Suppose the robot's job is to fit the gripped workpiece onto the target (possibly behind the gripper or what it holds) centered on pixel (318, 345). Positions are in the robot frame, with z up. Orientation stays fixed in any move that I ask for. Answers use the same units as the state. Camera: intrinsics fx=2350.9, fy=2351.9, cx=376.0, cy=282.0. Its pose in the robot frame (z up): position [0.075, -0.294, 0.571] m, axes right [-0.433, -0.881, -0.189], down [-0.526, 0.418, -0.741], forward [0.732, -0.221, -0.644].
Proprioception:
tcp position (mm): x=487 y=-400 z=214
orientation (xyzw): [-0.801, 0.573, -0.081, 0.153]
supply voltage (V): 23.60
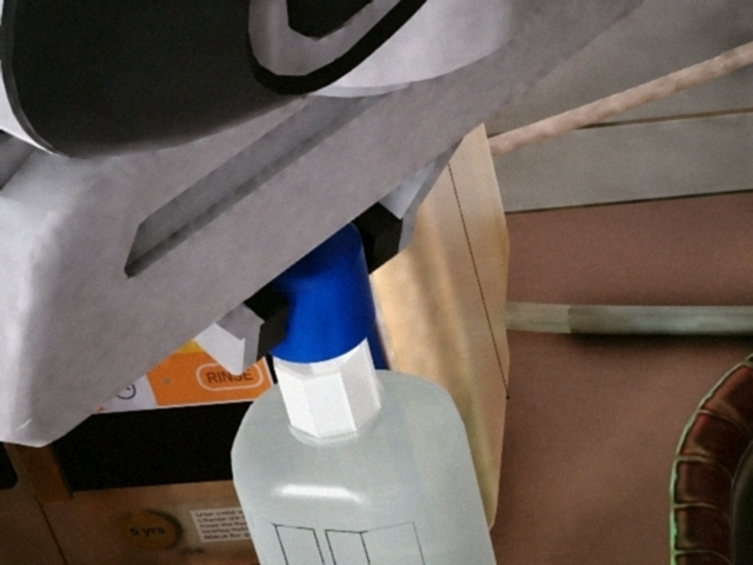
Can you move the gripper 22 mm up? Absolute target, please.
x=487 y=-400 z=236
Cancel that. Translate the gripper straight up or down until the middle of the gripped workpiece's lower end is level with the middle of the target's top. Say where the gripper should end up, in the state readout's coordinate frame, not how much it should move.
x=487 y=-400 z=211
